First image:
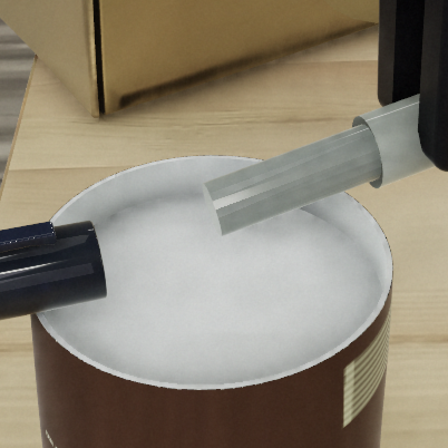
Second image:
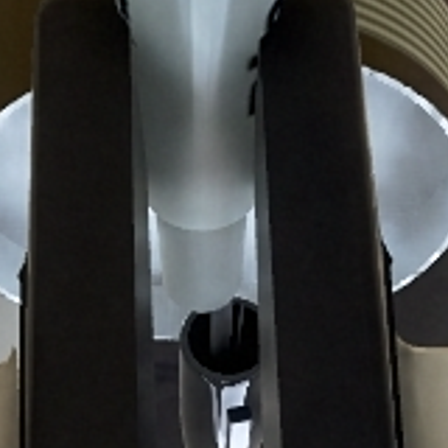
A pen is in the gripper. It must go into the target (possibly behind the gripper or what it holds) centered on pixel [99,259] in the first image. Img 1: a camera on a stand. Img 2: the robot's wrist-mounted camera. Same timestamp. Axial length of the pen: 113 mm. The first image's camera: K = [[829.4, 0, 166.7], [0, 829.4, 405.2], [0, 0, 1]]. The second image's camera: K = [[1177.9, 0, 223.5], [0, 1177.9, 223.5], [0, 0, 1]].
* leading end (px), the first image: (211,210)
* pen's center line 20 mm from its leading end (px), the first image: (328,167)
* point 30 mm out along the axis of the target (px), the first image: (280,223)
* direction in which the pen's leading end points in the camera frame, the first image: [-0.94, 0.35, 0.00]
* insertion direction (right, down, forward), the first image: [-0.97, 0.22, -0.12]
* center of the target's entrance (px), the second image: (228,337)
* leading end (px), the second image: (202,274)
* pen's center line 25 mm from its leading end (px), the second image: (201,178)
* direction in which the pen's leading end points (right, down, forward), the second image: [-0.01, 0.39, 0.92]
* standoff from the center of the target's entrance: 0.0196 m
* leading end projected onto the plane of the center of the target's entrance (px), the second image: (200,355)
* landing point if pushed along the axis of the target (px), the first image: (93,233)
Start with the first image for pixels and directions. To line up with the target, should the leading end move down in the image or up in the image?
down
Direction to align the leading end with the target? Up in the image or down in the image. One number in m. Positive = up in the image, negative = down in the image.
-0.0041
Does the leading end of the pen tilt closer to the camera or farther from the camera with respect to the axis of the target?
farther
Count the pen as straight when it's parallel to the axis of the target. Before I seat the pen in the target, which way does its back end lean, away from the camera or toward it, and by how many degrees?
Toward the camera, by 5 degrees.
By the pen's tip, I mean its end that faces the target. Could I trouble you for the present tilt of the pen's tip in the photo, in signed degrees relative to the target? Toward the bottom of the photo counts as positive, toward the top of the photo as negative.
+9°
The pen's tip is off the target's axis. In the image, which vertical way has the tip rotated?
Down
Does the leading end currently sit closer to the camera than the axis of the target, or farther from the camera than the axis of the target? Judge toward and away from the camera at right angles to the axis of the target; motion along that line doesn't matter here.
farther
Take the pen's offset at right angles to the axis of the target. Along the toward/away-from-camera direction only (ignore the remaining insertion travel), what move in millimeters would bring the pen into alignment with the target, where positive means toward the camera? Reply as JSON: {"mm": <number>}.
{"mm": 1.5}
